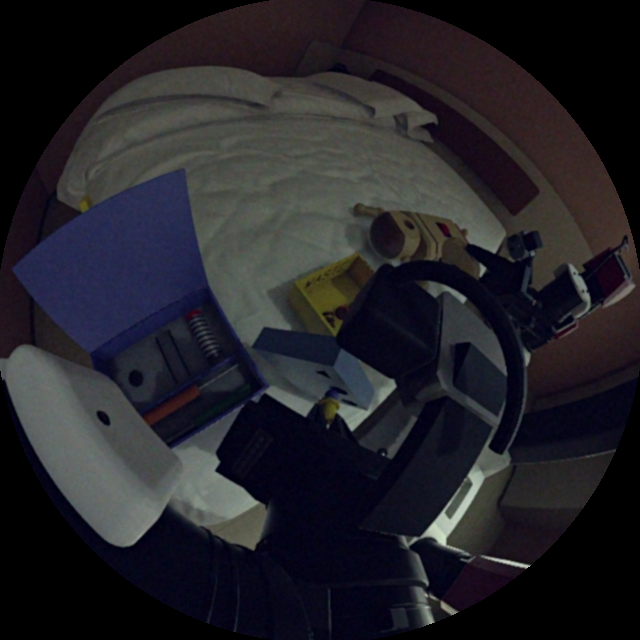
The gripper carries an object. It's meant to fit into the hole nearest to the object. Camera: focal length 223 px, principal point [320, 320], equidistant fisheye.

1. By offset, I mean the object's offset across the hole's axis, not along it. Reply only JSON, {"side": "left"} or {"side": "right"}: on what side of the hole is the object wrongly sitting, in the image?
{"side": "left"}
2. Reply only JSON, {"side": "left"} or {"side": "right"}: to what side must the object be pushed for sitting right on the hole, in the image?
{"side": "right"}
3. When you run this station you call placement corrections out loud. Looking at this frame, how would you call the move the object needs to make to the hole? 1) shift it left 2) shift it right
2
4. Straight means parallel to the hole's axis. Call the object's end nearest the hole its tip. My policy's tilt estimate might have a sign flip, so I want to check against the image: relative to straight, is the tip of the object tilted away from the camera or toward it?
The tip is tilted away from the camera.
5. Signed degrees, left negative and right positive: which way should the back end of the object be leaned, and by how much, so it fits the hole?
-7°
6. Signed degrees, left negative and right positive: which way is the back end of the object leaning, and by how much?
+7°
